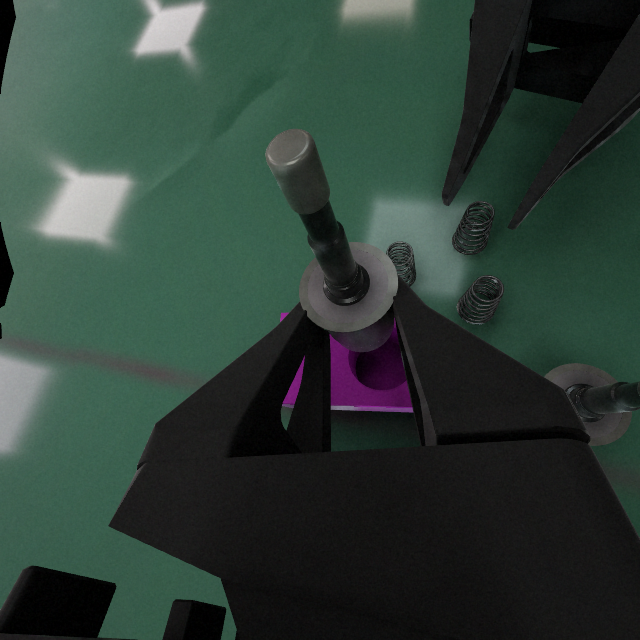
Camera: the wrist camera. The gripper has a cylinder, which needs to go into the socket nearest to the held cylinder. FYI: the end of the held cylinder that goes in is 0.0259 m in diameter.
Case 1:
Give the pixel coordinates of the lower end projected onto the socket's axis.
[377, 343]

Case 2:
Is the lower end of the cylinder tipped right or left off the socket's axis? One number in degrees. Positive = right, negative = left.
2.6

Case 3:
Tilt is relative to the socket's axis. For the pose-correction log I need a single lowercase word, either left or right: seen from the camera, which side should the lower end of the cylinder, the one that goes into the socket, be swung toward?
left

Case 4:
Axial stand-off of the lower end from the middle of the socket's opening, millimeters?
Can't tell exactly when looking along the axis: about 18 to 34 mm. A side view would help.

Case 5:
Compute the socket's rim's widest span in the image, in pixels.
67 px

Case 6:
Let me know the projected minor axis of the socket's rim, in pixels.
65 px

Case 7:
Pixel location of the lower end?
[362, 322]

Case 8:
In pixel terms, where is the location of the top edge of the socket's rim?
[379, 325]

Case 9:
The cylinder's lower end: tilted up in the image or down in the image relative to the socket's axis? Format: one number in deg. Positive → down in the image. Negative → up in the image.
3.1

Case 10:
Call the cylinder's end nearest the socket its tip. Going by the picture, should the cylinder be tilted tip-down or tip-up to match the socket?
tip-up

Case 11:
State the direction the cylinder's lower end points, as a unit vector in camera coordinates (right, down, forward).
[0.26, 0.36, 0.89]

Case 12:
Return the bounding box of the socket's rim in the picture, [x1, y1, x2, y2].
[348, 325, 415, 390]

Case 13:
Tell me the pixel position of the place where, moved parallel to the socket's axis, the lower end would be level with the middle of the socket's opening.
[367, 338]

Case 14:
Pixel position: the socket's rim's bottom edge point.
[383, 390]

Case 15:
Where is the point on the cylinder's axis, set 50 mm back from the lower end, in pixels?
[333, 253]

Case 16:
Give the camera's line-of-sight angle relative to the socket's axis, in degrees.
12.3 degrees

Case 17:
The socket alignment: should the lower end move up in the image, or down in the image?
Down
